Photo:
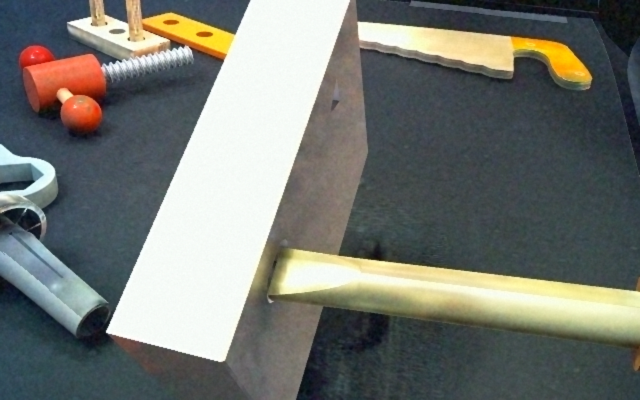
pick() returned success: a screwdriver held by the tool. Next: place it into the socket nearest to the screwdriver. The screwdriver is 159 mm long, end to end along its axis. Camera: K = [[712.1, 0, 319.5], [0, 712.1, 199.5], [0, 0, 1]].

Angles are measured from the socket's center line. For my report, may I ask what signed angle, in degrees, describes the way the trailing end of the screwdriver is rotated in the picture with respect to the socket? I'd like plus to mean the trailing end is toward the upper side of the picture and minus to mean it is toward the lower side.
+5°

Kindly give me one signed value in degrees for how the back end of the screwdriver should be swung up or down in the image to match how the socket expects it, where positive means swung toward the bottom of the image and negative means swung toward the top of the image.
+5°

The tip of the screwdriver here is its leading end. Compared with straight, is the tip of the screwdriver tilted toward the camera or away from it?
The tip is tilted 5° away from the camera.

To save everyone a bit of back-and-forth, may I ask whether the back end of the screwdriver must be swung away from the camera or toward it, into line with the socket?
Away

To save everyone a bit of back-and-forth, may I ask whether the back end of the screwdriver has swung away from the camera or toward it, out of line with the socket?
Toward

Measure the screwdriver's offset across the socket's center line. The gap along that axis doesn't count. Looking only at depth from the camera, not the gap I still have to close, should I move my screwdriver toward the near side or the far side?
Toward the far side.

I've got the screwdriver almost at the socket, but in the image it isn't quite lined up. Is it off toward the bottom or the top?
bottom

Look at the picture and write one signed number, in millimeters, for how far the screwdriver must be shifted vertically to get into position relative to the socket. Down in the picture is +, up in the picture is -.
-0.7 mm

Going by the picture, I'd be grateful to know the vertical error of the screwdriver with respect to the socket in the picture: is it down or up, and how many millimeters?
Down, 0.7 mm
